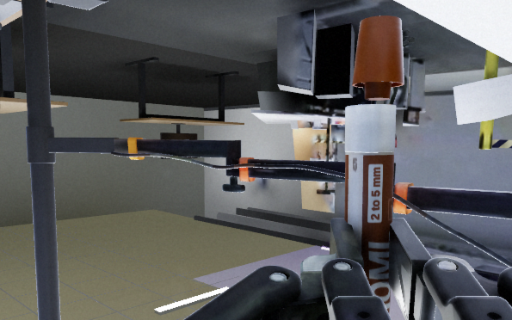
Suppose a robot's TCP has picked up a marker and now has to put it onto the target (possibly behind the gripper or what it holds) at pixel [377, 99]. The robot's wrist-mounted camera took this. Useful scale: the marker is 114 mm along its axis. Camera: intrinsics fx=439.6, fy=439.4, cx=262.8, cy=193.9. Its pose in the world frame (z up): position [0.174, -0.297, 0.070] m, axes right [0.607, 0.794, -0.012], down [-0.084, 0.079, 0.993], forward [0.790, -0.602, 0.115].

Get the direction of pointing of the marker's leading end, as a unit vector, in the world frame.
[-0.01, -0.01, -1.00]
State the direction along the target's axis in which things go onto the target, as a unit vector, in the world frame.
[0.00, 0.00, -1.00]
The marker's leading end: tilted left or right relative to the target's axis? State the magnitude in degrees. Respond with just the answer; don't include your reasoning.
1 degree left
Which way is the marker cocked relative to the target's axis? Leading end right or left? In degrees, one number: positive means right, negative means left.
-1
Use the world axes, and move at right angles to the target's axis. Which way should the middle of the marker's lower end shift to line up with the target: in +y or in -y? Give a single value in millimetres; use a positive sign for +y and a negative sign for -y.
0
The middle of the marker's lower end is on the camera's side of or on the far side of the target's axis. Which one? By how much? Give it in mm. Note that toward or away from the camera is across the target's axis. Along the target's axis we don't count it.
Can't tell exactly from this view: somewhere between 14 mm to the camera's side and 2 mm to the far side. I'd look again from closer, or from another side.
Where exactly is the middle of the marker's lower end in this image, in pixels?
[370, 106]
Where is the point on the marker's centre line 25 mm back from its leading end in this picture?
[369, 175]
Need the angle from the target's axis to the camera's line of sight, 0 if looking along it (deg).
84
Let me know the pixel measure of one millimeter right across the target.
2.8
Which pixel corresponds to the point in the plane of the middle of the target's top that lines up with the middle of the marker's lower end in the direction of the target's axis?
[370, 97]
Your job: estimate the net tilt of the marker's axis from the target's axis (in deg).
1
